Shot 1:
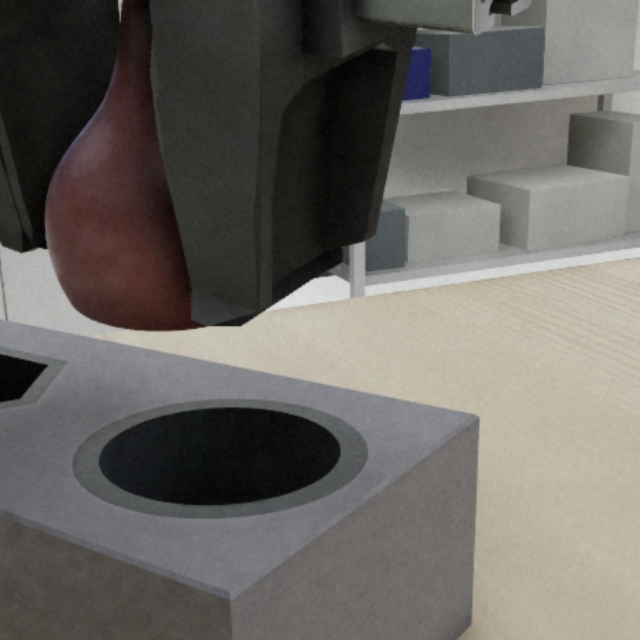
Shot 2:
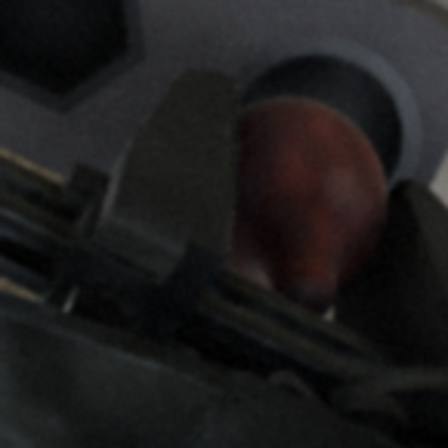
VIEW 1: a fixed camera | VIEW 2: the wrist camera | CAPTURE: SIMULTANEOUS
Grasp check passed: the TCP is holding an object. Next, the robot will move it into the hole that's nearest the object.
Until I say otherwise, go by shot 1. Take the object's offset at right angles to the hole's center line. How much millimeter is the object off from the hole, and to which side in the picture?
5.8 mm to the left
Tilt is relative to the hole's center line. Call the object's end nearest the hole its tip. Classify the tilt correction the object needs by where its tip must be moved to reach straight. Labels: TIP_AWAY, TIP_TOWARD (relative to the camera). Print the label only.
TIP_TOWARD
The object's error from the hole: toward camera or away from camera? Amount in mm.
Away from camera, 3.4 mm.
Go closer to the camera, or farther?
Closer.
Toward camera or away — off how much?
3.4 mm away from the camera.
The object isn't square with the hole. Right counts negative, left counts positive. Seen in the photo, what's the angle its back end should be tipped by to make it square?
2°
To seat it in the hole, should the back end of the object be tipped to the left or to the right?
left
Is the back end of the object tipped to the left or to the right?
right
